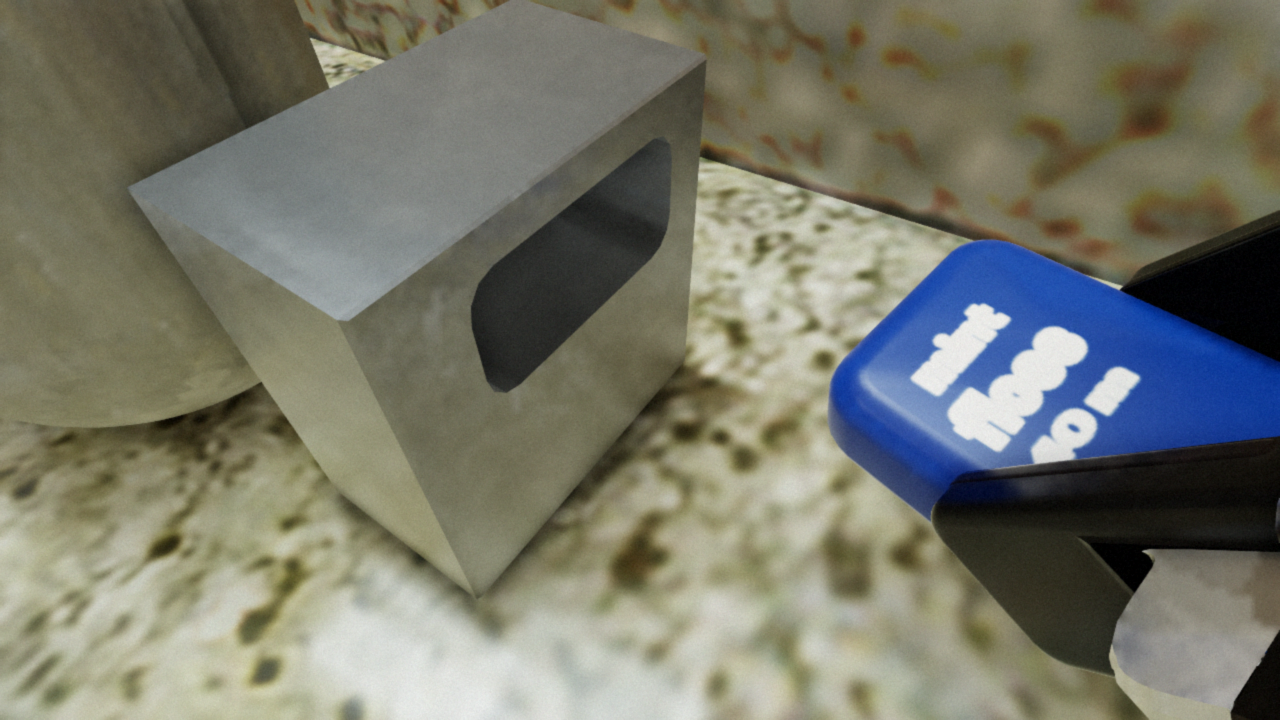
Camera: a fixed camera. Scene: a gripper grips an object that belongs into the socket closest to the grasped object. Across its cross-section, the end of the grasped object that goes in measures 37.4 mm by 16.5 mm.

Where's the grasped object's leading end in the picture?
(890, 326)
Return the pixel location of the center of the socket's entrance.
(587, 260)
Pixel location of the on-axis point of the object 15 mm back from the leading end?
(989, 385)
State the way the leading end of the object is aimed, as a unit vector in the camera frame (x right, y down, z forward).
[-0.66, -0.54, 0.52]
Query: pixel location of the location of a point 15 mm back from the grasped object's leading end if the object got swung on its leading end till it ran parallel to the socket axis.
(998, 372)
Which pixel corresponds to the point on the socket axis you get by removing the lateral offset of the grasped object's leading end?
(845, 383)
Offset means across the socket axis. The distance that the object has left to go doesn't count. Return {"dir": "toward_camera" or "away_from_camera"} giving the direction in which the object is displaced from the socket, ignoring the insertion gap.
{"dir": "away_from_camera"}
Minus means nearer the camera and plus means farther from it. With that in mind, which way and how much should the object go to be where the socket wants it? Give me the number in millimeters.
-20.4 mm
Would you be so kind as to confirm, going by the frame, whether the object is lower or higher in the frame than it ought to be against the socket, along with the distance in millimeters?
Higher, 8.9 mm
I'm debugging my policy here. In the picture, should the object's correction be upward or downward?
Downward
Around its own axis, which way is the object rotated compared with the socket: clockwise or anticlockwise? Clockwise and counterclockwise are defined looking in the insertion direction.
anticlockwise
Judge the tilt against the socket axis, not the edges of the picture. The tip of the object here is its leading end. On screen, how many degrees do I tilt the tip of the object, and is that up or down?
8°, down
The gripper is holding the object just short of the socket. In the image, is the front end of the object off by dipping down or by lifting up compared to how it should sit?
up
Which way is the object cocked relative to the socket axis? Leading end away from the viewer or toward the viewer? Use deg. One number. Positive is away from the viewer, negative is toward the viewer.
11
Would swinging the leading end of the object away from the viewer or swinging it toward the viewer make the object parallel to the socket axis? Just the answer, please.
toward
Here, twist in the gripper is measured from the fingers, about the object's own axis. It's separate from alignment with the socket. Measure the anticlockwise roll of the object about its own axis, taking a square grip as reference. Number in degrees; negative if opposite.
2
